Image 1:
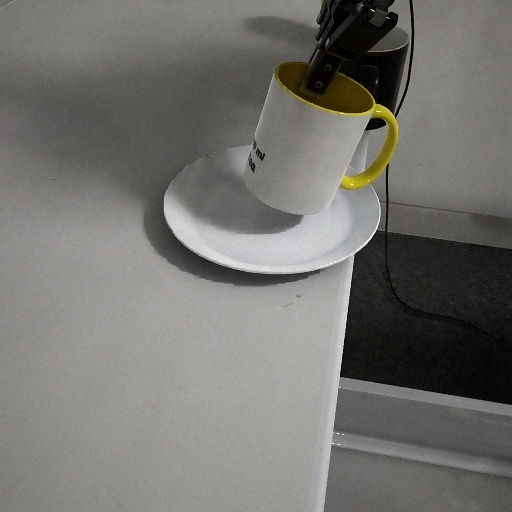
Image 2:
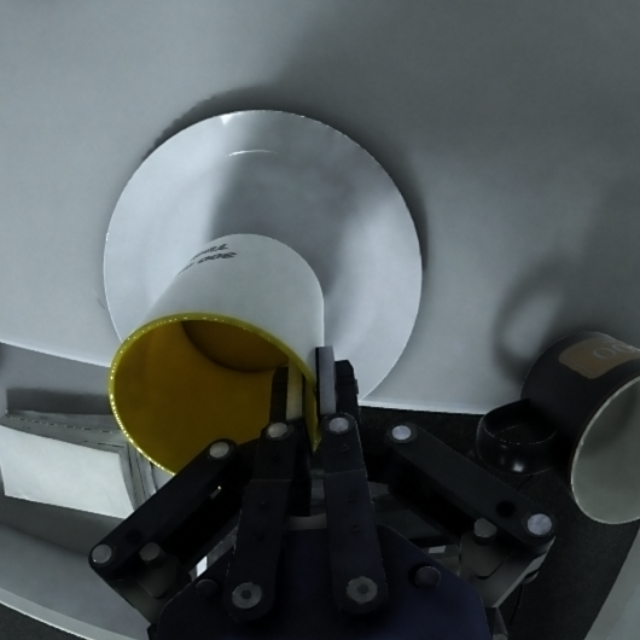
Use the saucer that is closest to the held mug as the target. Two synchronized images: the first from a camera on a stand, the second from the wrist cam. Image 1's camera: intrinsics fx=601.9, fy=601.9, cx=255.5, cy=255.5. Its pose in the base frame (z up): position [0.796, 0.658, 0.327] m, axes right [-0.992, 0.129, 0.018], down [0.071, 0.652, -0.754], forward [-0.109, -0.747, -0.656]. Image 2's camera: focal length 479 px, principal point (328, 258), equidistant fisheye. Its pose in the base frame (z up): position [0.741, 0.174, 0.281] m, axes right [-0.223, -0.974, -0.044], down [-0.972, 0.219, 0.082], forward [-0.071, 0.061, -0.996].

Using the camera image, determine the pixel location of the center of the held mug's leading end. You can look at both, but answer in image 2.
(249, 304)
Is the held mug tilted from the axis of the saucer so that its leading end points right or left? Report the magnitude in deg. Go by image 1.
Left, 15°
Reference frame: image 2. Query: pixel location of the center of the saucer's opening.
(253, 278)
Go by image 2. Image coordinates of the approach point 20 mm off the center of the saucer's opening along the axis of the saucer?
(246, 283)
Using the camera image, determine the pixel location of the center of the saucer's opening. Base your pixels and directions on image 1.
(272, 199)
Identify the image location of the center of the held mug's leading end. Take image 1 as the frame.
(287, 187)
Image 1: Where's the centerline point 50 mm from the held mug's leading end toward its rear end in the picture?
(306, 137)
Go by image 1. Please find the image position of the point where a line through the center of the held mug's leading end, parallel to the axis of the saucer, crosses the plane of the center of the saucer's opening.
(286, 200)
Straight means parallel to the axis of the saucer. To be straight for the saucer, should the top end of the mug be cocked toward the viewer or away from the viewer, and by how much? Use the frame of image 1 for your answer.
Toward the viewer, 2°
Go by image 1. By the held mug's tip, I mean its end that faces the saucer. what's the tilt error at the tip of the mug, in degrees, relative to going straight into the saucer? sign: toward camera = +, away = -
+2°
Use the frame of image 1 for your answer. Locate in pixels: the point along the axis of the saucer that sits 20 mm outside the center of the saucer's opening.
(273, 180)
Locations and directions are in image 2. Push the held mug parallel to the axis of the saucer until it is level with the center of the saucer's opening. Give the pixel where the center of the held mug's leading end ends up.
(254, 299)
